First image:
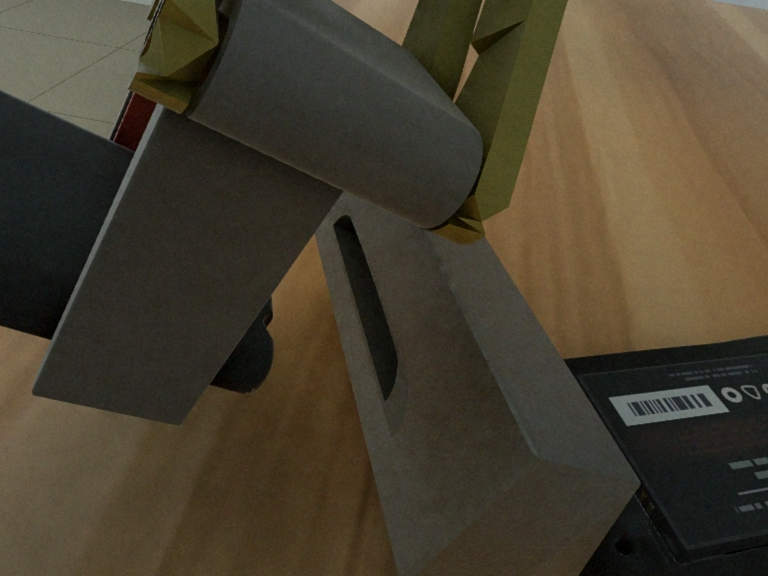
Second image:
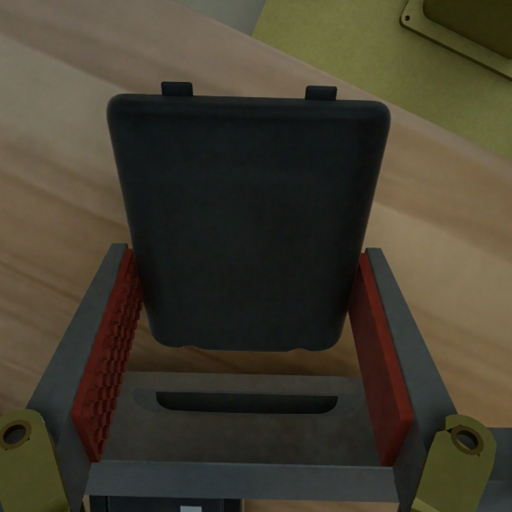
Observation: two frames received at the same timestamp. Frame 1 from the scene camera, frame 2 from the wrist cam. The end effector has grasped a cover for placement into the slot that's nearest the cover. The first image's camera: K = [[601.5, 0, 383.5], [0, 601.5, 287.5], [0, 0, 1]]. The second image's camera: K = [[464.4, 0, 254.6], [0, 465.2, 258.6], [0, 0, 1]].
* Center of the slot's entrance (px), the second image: (246, 403)
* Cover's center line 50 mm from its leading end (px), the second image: (246, 233)
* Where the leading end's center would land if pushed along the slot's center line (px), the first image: (347, 312)
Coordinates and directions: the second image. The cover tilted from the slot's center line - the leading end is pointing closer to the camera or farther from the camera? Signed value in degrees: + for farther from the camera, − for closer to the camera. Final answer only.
3
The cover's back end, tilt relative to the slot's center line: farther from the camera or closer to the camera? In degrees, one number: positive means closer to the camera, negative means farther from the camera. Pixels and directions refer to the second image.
3
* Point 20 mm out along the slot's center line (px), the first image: (289, 259)
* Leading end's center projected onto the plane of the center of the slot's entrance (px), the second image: (244, 385)
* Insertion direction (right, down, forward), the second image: [-0.02, 0.78, 0.63]
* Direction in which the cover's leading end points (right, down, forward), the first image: [0.79, 0.35, 0.51]
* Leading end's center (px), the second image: (245, 346)
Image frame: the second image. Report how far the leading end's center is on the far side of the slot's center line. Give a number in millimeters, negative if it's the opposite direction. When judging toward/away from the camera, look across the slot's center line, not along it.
8
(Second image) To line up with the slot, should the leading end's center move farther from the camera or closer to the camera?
Closer
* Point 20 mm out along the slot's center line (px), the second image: (247, 368)
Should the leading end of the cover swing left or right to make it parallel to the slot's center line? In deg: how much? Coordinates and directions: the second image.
0 deg
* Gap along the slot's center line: 22 mm
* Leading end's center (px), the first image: (267, 285)
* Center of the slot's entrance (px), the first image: (362, 286)
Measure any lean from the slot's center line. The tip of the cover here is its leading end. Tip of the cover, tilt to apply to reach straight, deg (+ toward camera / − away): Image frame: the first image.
2°
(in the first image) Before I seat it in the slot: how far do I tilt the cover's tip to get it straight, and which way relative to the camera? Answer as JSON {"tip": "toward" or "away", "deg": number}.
{"tip": "toward", "deg": 2}
